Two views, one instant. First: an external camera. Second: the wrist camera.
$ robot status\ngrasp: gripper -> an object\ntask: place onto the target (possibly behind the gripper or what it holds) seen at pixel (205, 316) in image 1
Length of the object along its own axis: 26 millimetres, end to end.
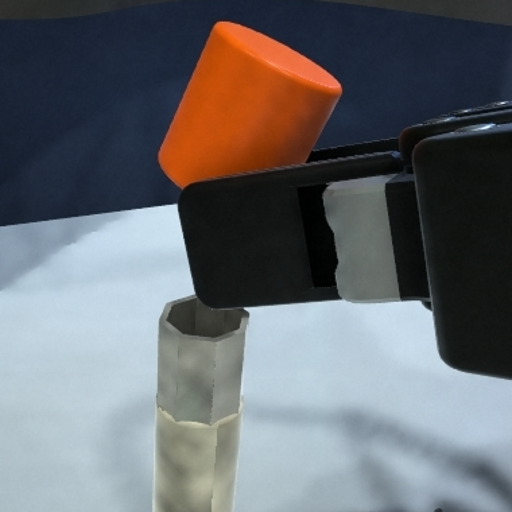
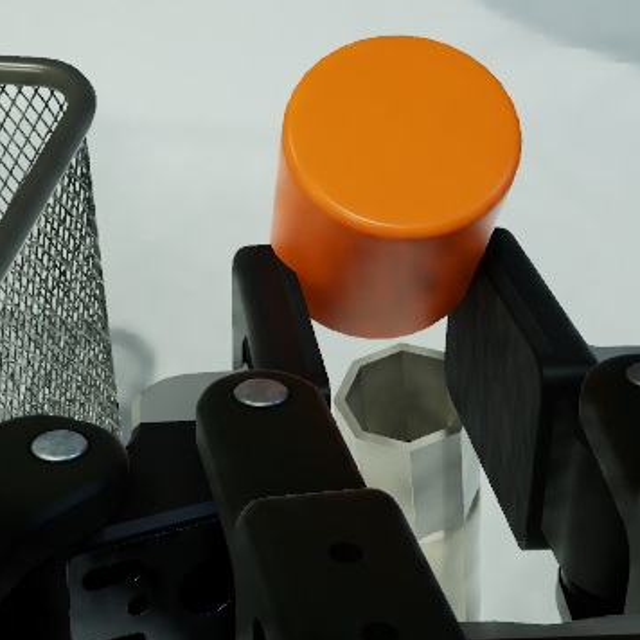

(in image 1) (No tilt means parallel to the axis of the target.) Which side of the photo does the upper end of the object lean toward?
The right.
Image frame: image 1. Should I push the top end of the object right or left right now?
Left
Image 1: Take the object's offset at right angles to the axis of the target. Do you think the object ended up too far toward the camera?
Yes
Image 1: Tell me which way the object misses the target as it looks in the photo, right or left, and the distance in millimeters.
Right, 1.3 millimeters
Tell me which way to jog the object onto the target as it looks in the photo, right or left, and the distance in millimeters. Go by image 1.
Left, 1.3 millimeters
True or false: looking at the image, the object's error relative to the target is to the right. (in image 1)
True
